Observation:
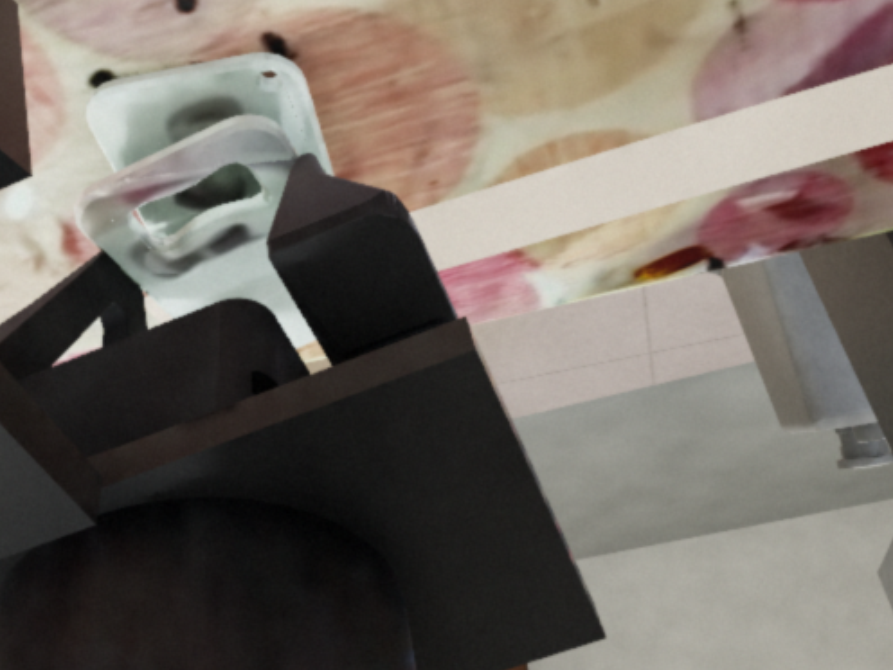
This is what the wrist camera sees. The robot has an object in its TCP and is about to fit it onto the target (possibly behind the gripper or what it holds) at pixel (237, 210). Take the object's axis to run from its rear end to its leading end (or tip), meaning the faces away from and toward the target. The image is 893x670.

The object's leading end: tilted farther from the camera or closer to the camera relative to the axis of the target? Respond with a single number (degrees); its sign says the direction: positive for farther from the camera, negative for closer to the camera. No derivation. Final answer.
1

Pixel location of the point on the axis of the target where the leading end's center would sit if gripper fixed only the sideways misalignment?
(237, 236)

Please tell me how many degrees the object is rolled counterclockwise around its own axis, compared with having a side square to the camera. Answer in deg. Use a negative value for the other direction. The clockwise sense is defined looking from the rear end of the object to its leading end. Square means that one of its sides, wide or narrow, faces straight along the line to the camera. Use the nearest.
17

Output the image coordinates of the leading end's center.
(244, 252)

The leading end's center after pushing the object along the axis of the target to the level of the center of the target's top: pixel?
(245, 226)

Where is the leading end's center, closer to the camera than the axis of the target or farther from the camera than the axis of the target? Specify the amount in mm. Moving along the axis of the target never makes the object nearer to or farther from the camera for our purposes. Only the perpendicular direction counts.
5.9 mm farther

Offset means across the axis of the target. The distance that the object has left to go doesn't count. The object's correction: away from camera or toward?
Toward the camera.

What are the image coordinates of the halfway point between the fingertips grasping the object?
(217, 223)

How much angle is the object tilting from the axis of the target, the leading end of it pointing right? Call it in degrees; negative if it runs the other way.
-12

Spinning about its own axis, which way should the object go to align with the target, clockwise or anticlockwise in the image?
It should go clockwise.

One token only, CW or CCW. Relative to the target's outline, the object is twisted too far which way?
CCW
